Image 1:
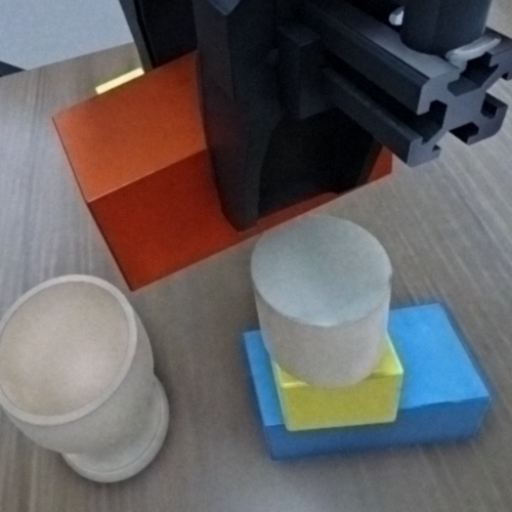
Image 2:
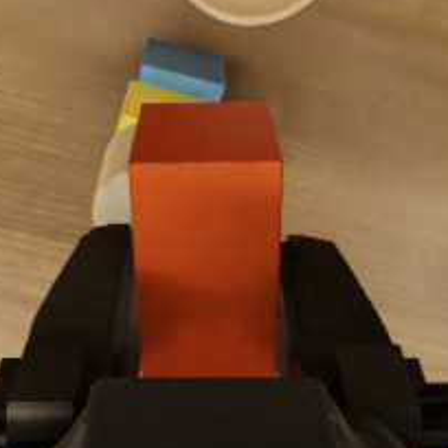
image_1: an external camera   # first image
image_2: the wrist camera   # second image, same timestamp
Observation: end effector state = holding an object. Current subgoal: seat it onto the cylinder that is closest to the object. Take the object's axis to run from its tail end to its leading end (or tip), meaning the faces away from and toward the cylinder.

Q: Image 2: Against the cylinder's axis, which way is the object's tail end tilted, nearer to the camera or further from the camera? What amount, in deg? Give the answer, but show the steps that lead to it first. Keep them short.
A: Leading end at (206, 217)
20 mm back along its center line: (208, 267)
If it were straight, that would be at (207, 269)
The difference has a component of 1.9 px nearer to the camera
At about 3.73 px/mm, that's 1.9 / 3.73 = 0.5 mm
Its tail end leans asin(0.5 / 20) = 1° that way, so its leading end points further from the camera
Final answer: nearer, 1°
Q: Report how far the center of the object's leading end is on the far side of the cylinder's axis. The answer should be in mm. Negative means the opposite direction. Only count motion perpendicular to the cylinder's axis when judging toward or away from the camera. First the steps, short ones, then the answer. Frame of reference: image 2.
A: Image 2: leading end at (206, 217), cylinder at (145, 216)
Image 1: leading end at (231, 188), cylinder at (317, 264)
Let g be the gap along the axis, d the offset away from image 2's camera, and s the offset to the right in image 2
s ≈ 15.7 mm
In image 2 it looks -1.7 mm out along the axis: 0.56 g + 0.83 d - 0.06 s = -1.7
In image 1 it looks -17.8 mm across the axis (right is positive): 0.89 d - 0.45 s = -17.8
Solving: g = 16.5 mm, d = -12.1 mm
Final answer: -12.1
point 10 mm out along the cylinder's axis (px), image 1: (316, 238)
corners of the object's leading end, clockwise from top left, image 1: (93, 201), (312, 101), (394, 172), (131, 294)
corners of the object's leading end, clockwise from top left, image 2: (139, 102), (271, 100), (264, 314), (151, 316)
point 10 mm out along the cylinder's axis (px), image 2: (142, 238)
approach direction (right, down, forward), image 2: [0.01, -0.45, 0.89]
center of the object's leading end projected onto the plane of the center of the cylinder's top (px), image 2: (206, 182)
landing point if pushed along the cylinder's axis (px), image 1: (239, 232)
